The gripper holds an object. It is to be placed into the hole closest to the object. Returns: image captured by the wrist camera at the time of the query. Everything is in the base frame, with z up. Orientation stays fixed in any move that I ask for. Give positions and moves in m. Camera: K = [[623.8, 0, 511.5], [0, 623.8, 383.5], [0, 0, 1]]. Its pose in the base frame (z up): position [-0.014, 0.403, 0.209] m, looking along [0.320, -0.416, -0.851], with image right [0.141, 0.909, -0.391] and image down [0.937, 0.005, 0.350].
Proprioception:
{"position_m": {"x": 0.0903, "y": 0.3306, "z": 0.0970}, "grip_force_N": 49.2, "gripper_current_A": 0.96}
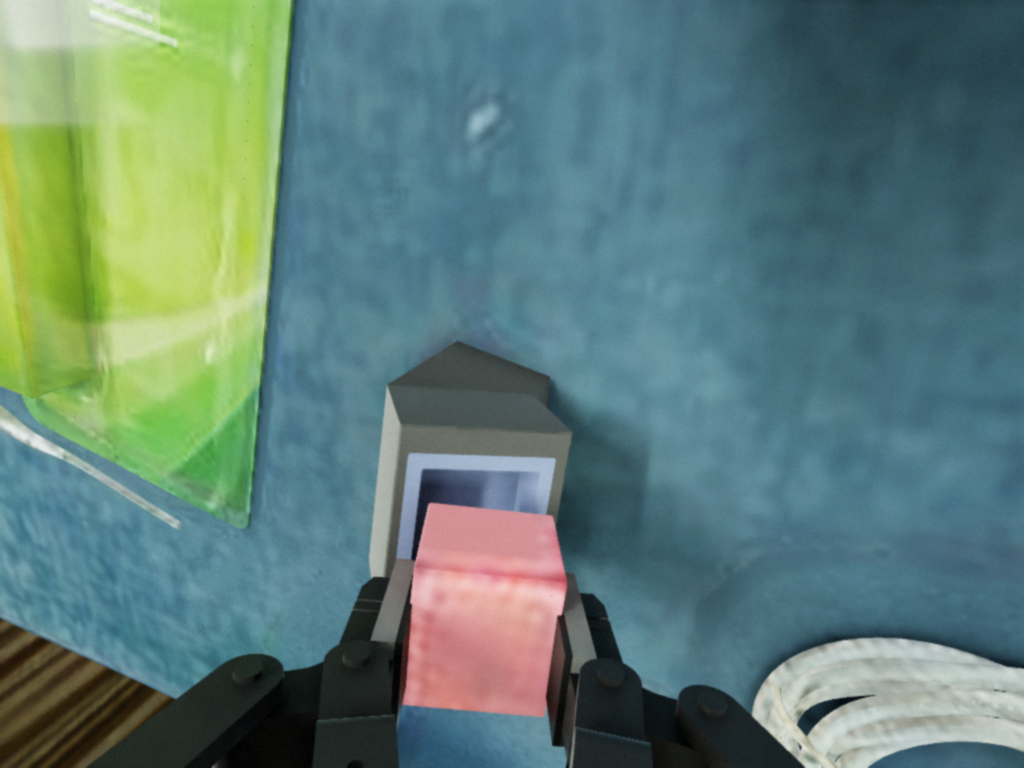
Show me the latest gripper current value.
0.96 A
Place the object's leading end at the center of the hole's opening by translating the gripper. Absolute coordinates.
{"x": 0.0855, "y": 0.3229, "z": 0.0859}
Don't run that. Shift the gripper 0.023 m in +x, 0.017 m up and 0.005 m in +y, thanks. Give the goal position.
{"x": 0.1133, "y": 0.3356, "z": 0.1140}
